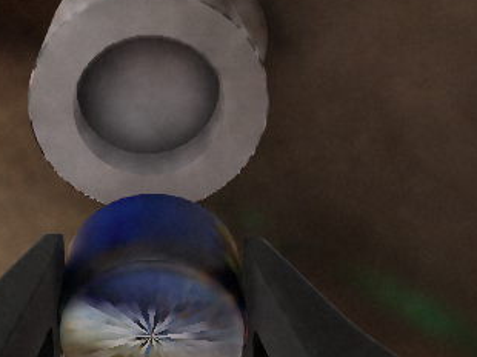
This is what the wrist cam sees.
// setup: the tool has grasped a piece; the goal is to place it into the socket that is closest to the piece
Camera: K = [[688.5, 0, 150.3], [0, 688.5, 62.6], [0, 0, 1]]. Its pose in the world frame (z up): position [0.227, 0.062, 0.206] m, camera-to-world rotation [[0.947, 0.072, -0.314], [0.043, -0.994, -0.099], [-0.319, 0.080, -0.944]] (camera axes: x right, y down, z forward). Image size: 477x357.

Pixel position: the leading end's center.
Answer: (152, 268)

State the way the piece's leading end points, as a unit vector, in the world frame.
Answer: [-0.31, 0.27, -0.91]

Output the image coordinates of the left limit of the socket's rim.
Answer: (72, 110)

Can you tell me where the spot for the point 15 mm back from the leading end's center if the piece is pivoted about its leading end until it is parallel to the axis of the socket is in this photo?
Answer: (154, 328)

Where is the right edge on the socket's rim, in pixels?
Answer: (225, 104)

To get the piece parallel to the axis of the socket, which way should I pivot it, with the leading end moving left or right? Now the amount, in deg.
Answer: Left, 2°

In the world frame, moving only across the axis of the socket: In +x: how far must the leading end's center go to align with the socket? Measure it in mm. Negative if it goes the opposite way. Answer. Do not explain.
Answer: 1

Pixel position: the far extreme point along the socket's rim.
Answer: (152, 175)

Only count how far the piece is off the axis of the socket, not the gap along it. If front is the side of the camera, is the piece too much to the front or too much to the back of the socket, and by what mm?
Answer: Too much to the back, 18 mm.

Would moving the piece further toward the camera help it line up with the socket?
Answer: Yes

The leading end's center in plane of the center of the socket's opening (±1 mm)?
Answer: No

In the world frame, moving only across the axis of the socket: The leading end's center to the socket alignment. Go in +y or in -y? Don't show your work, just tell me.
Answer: +y

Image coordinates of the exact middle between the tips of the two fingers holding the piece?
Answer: (153, 264)

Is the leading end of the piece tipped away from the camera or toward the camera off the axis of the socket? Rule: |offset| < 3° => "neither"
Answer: neither

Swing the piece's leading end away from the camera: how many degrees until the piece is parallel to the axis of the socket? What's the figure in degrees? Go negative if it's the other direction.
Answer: 1

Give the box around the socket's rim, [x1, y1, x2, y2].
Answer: [73, 35, 224, 174]

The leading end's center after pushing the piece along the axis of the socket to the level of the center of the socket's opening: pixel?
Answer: (149, 183)

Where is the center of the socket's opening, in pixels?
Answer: (149, 107)

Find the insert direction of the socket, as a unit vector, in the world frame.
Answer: [-0.34, 0.24, -0.91]
